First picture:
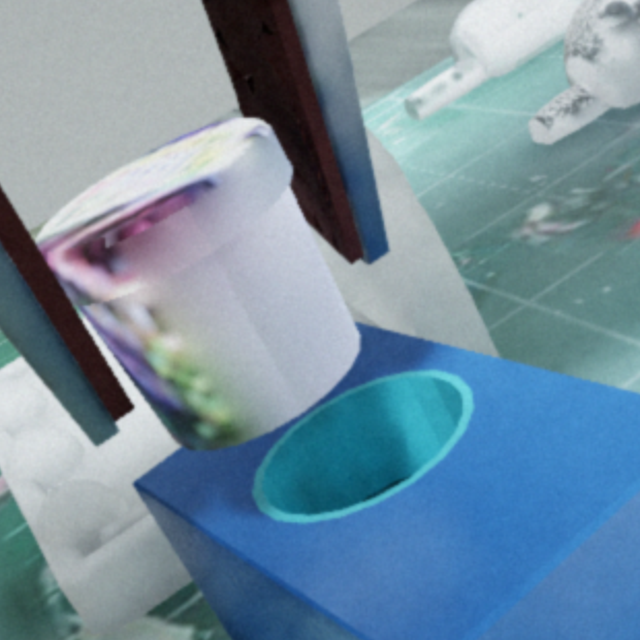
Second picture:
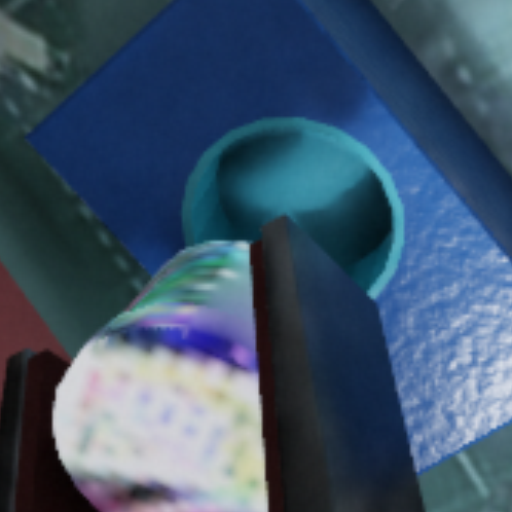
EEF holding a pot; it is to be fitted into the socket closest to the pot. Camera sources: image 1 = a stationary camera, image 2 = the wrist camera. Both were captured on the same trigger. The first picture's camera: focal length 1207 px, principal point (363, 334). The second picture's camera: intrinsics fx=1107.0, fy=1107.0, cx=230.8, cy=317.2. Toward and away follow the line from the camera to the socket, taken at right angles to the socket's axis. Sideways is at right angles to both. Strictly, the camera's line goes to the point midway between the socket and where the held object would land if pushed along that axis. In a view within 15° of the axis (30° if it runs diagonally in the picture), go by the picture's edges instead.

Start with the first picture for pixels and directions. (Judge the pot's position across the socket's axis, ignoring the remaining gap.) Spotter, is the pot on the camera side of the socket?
Yes

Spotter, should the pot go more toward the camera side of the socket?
No

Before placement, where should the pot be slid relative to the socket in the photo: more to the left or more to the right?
It should be slid more to the right.
